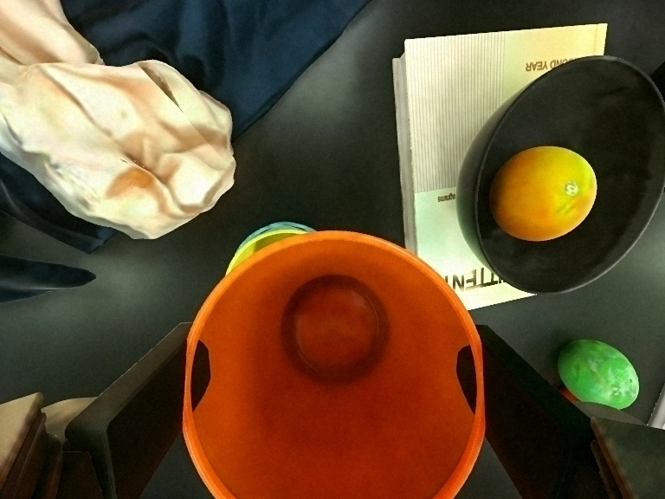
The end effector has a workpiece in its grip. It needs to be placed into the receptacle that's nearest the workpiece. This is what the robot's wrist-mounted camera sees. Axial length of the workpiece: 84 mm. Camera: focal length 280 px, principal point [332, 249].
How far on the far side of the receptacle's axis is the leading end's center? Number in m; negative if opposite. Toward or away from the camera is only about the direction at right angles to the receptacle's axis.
+0.015
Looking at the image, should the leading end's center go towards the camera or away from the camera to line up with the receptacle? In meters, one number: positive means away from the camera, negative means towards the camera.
-0.015
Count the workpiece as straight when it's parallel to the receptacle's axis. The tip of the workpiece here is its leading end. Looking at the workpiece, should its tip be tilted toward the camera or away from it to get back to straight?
toward
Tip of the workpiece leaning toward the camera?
No
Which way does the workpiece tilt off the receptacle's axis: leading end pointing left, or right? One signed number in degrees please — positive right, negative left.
+7
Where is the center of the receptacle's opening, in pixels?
[288, 289]
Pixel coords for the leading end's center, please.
[334, 327]
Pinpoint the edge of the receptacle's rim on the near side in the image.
[273, 234]
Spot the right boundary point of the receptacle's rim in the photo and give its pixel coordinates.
[343, 275]
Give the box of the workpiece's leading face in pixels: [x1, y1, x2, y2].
[287, 279, 382, 376]
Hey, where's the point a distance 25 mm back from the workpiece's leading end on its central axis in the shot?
[334, 336]
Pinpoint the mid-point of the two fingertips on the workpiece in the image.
[333, 338]
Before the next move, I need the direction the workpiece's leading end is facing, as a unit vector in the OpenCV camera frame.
[0.01, 0.11, 0.99]
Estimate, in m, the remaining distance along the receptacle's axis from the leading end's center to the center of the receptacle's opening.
0.034 m
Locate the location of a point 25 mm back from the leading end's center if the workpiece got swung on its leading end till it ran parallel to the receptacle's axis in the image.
[345, 354]
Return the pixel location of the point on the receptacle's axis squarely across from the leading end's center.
[290, 313]
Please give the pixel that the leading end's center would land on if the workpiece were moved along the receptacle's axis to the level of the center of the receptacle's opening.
[324, 301]
